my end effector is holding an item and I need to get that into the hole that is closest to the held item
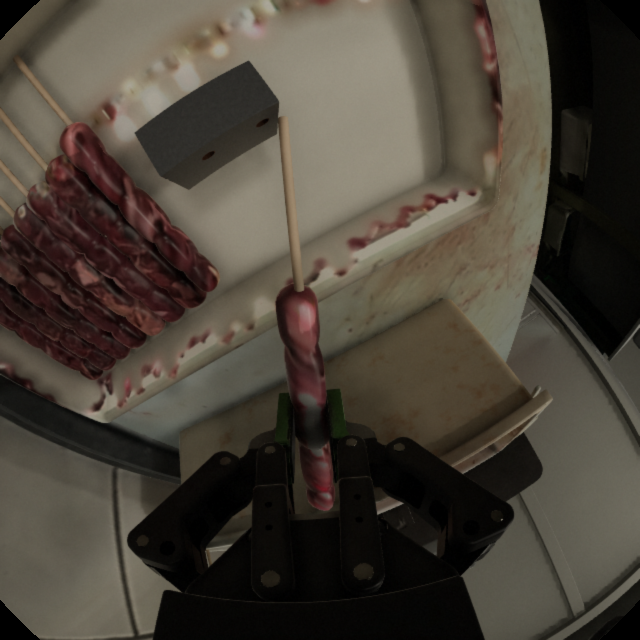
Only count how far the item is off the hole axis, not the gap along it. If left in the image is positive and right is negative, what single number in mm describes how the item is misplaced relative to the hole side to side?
-7.9 mm

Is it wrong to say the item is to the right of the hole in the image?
No

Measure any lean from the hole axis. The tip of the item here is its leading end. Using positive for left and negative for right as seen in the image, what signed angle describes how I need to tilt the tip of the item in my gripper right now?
26°

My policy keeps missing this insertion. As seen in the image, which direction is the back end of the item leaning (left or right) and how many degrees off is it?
Left, 26 degrees

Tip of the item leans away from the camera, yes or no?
Yes

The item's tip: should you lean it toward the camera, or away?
toward

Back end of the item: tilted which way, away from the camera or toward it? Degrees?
Toward the camera, 4°
